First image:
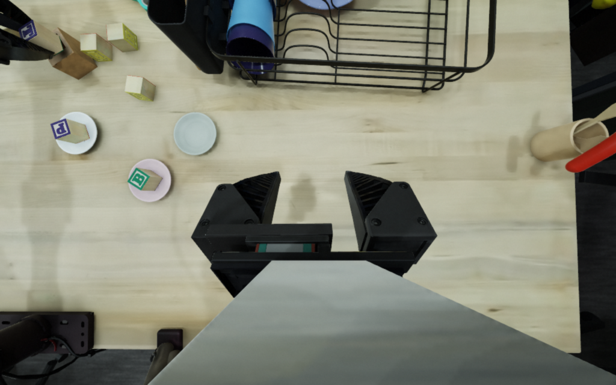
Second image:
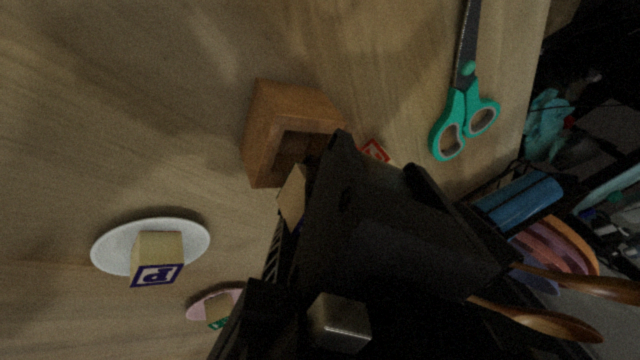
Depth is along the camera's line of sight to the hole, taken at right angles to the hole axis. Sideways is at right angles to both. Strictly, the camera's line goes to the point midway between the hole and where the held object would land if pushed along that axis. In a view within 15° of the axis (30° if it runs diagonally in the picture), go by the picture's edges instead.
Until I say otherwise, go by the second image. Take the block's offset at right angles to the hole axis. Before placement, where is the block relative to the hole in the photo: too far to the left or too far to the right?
It's too far to the left.
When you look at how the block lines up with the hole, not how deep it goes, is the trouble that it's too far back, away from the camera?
Yes
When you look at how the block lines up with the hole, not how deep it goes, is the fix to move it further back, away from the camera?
No
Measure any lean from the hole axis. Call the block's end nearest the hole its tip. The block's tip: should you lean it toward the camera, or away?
toward
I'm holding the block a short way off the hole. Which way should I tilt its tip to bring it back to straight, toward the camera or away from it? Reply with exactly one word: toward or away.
toward
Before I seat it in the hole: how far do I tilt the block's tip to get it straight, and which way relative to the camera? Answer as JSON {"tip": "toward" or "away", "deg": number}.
{"tip": "toward", "deg": 7}
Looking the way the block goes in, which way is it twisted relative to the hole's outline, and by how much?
Clockwise, 10°
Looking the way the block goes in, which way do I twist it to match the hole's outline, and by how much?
Counterclockwise, 10°
